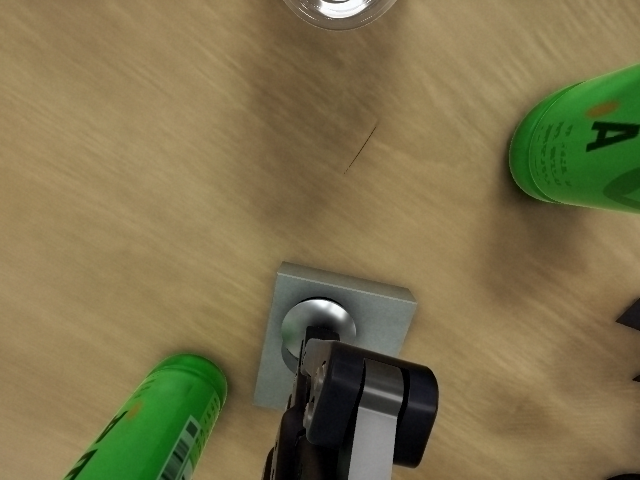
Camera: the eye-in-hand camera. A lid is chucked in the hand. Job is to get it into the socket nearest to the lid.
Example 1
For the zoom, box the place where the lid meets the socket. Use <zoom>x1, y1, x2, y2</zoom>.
<zoom>240, 260, 430, 450</zoom>
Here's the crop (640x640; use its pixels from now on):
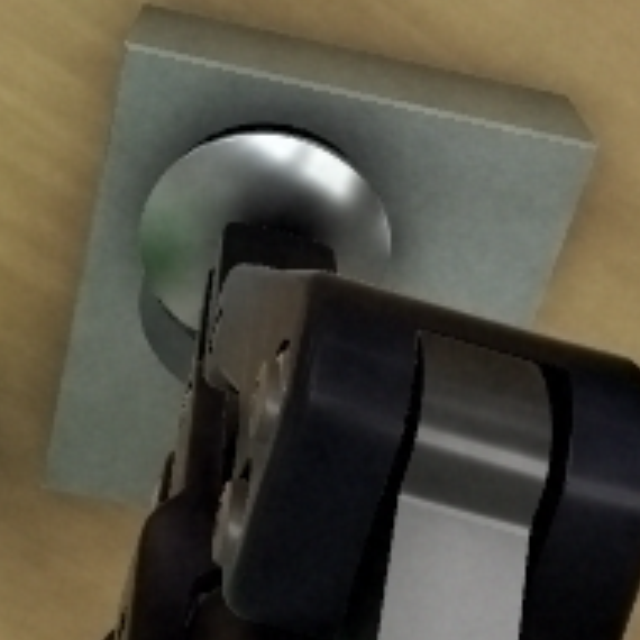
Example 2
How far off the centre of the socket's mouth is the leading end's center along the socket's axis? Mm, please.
1.5 mm
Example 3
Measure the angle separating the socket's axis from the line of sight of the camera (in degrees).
41
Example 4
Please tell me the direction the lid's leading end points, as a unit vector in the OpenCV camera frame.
[0.02, -0.27, 0.96]
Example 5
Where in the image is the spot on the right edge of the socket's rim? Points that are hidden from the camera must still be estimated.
(384, 318)
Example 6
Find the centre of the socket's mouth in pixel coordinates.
(261, 310)
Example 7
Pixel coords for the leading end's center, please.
(265, 220)
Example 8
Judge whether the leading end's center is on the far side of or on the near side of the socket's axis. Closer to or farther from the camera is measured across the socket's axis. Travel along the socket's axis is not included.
Near side
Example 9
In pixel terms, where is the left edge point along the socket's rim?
(139, 302)
